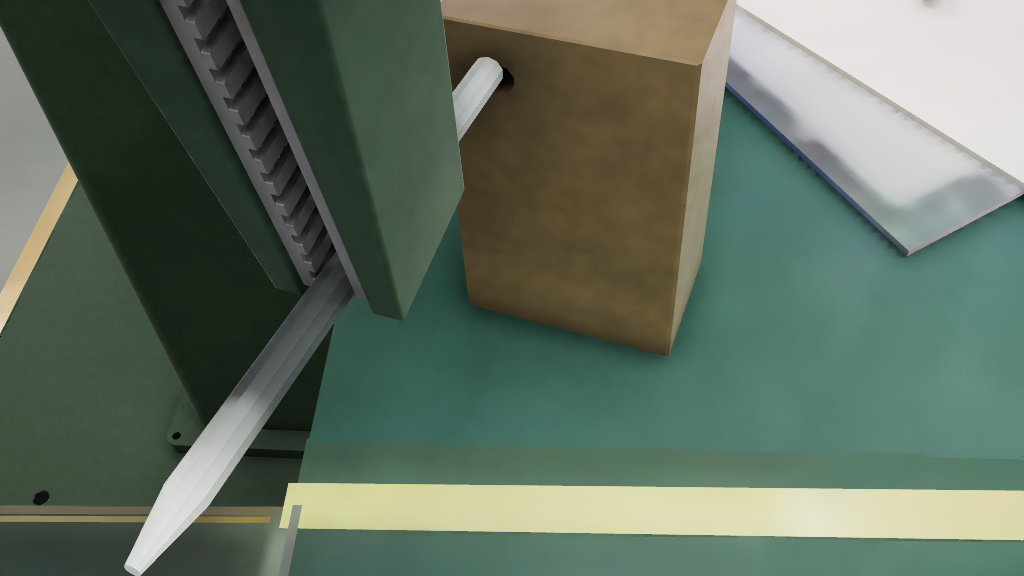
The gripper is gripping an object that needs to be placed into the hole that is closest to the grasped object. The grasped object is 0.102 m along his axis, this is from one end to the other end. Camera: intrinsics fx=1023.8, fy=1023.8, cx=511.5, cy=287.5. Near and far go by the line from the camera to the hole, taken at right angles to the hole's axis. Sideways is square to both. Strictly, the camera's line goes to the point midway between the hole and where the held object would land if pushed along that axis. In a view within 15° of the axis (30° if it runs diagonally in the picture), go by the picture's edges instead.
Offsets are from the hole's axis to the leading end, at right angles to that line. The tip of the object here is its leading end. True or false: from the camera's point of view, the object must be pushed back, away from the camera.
True

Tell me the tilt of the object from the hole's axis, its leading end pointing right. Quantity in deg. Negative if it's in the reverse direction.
2

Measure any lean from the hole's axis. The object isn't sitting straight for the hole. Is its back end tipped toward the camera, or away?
Toward
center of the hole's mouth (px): (497, 79)
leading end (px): (490, 68)
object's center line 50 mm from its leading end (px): (358, 253)
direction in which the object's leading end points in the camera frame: [0.35, -0.66, 0.67]
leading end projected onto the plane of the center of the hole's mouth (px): (495, 59)
